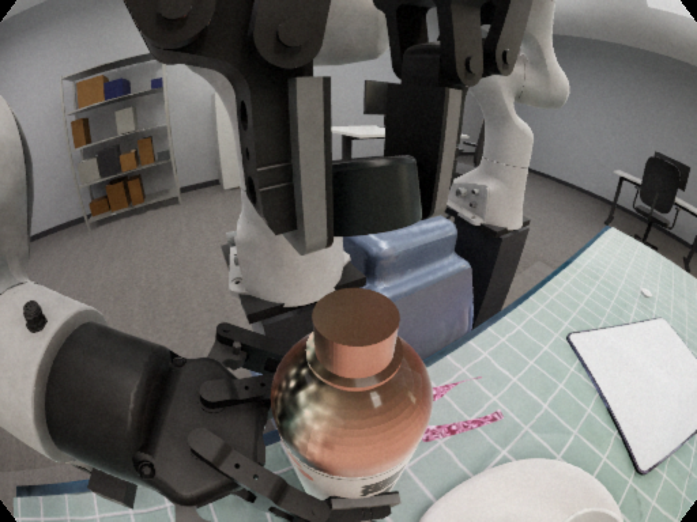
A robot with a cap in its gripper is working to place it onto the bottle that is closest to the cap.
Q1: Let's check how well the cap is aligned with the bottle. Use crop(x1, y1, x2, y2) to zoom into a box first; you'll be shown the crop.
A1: crop(220, 80, 480, 340)
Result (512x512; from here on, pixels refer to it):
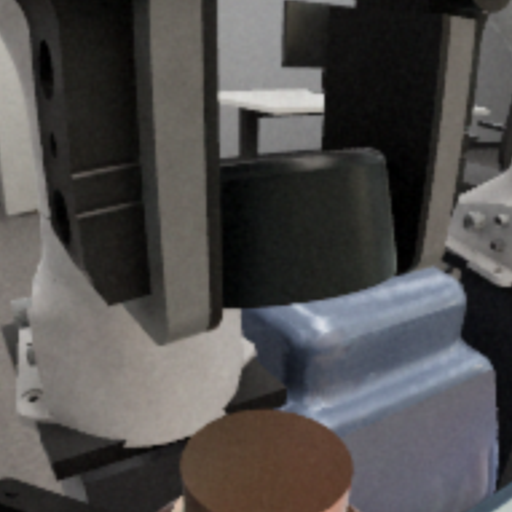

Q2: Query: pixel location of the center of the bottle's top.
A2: (266, 460)

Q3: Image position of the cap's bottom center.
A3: (284, 279)

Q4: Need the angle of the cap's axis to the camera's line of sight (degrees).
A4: 79°

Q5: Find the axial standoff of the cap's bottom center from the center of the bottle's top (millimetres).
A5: 24.1 mm

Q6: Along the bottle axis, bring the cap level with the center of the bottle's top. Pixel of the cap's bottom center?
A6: (277, 419)

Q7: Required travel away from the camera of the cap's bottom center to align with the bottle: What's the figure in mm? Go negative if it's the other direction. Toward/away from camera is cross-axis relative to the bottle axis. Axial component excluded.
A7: -10.0

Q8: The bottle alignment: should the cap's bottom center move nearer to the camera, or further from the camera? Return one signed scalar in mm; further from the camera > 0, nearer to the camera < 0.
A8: -10.0

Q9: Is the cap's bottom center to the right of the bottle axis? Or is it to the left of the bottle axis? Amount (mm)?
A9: Right, 1.3 mm

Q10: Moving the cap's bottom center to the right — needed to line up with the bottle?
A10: No

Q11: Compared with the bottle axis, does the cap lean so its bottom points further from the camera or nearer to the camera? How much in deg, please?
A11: Nearer, 12°

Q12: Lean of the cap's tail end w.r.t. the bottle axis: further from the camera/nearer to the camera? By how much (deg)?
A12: Further, 12°

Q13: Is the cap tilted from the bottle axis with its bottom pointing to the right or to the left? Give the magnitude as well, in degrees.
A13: Right, 9°
